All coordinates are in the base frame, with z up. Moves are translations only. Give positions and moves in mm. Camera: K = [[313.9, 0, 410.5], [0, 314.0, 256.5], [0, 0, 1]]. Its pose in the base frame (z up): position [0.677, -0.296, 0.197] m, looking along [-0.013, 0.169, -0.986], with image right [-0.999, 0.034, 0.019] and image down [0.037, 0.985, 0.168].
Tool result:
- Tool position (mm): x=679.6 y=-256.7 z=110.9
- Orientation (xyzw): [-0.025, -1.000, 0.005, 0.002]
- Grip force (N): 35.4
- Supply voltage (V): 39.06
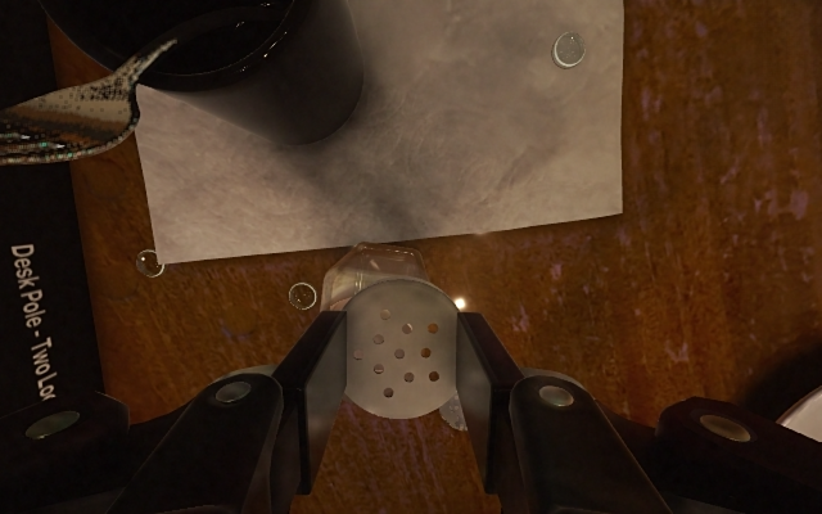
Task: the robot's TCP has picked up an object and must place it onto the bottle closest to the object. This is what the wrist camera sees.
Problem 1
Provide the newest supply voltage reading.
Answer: 39.06 V
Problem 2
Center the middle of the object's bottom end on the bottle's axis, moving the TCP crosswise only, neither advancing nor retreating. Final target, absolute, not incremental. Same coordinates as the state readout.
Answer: x=691.0 y=-252.1 z=110.9
